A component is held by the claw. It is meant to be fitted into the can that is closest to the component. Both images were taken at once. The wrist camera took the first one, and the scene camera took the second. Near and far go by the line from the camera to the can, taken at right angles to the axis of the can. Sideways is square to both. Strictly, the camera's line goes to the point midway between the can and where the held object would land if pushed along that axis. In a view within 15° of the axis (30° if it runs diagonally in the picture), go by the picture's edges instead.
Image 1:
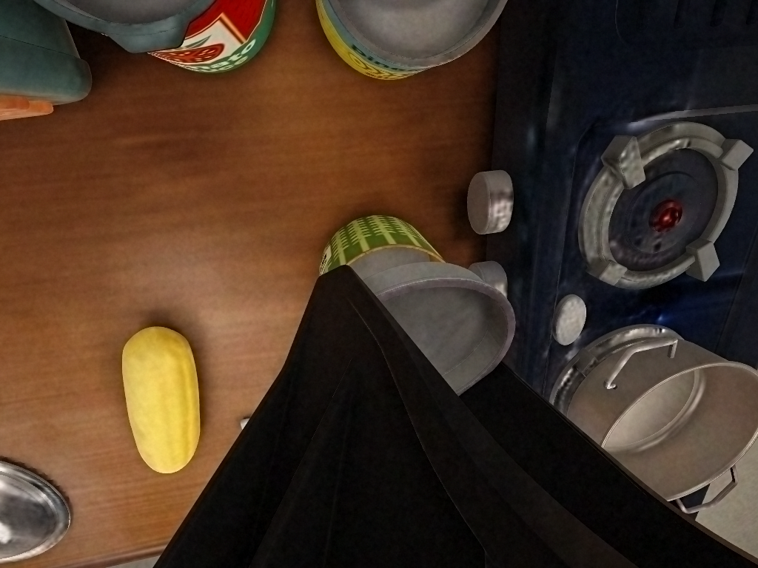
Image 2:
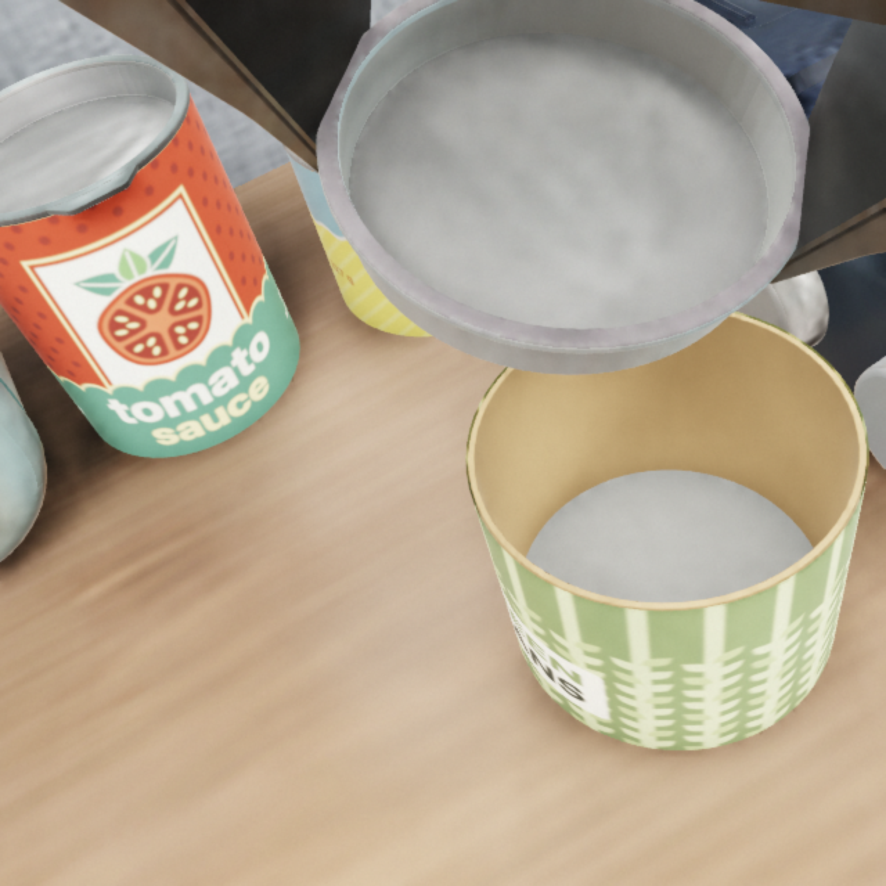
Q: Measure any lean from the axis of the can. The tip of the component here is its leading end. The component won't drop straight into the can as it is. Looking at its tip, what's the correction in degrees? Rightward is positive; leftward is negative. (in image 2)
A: +13°

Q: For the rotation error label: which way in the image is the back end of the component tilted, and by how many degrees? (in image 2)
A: Right, 13°

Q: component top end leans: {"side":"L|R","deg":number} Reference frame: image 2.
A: {"side":"R","deg":13}

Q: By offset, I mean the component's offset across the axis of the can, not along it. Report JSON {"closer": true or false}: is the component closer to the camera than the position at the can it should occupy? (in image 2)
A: {"closer": false}

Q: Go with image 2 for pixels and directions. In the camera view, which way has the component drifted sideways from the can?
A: To the left

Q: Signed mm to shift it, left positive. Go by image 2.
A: -11.4 mm

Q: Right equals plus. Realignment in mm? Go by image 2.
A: 11.4 mm

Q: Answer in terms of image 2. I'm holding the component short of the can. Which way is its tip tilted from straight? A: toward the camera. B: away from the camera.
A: B
